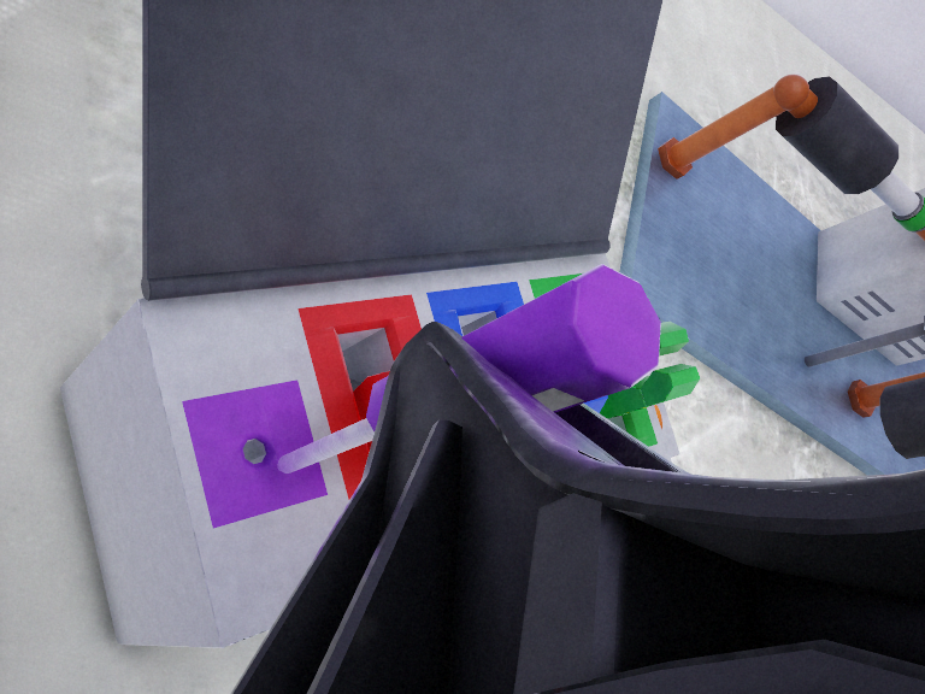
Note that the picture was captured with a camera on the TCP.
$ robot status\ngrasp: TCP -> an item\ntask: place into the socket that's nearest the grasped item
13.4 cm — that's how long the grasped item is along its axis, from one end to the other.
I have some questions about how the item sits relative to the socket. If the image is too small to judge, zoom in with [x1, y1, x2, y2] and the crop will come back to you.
[230, 400, 360, 530]
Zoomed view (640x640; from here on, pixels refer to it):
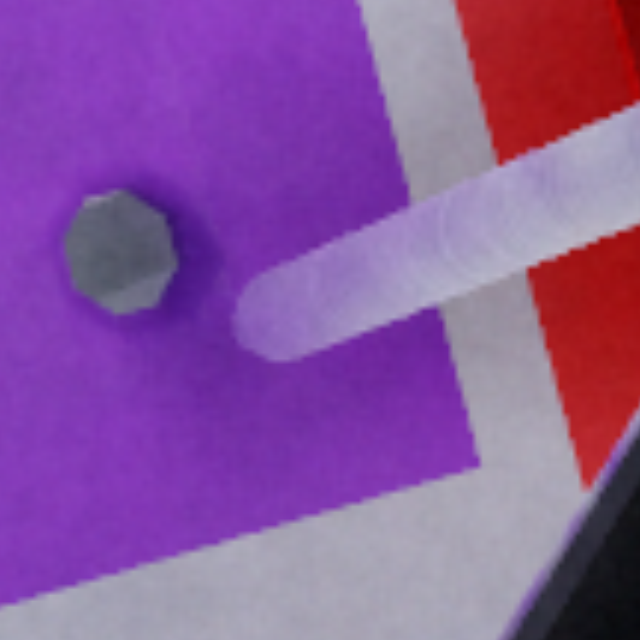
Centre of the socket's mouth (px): (135, 245)
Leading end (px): (254, 326)
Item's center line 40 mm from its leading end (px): (554, 199)
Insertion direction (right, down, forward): [-0.58, 0.27, 0.77]
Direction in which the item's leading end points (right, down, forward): [-0.53, 0.27, 0.80]
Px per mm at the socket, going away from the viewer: 17.1
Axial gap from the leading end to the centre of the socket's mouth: 2.5 mm
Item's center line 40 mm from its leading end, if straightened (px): (600, 194)

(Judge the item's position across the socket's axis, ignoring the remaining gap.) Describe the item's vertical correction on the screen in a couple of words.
Move it up

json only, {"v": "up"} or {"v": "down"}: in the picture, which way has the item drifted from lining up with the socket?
{"v": "down"}

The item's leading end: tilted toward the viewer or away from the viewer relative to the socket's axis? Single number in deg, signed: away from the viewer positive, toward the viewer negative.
3

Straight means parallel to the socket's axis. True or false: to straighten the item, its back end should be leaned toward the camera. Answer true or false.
false

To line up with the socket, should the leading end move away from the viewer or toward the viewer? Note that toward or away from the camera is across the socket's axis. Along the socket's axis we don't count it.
Toward

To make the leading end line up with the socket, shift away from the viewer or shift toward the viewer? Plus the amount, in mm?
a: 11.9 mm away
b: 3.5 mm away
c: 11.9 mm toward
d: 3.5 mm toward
d
